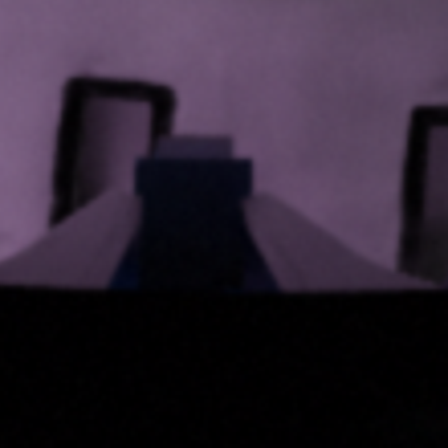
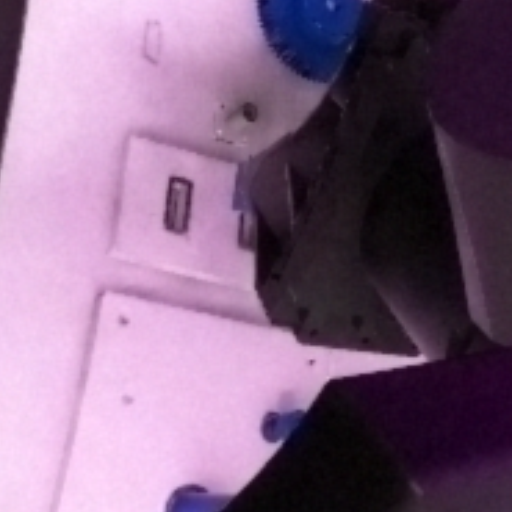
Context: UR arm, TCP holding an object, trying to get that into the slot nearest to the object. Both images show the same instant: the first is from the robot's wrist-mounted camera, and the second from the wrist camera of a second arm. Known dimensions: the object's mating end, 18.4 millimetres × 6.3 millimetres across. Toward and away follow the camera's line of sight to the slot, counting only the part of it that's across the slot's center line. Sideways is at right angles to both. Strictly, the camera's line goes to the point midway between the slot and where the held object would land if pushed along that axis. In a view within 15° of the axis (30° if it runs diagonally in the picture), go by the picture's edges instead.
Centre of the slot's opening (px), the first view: [108, 188]
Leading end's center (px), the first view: [195, 234]
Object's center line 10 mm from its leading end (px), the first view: [193, 273]
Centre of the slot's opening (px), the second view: [178, 205]
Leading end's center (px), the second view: [241, 187]
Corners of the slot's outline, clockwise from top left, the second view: [173, 180], [188, 184], [183, 230], [167, 226]
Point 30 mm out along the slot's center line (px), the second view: [213, 185]
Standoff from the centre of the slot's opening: 36.2 mm
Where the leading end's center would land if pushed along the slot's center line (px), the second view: [197, 211]
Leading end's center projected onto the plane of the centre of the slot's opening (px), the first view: [198, 200]
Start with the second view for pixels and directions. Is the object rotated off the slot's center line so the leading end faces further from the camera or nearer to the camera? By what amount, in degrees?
Hard to tell from this view: somewhere between 3° nearer and 25° further. A closer look or another angle would help.
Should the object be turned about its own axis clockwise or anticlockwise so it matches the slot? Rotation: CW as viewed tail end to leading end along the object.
Clockwise
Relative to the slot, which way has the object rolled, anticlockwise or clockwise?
Anticlockwise
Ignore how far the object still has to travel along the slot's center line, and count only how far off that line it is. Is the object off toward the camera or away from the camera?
away from the camera
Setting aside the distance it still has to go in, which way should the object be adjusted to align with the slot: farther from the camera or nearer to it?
Nearer
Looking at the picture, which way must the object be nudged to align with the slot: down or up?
Up
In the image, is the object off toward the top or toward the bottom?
Bottom
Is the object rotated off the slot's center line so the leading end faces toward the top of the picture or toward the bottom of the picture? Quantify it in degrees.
Can't tell exactly from this view: probably between 34° up and 6° up. A closer look or another angle would help.
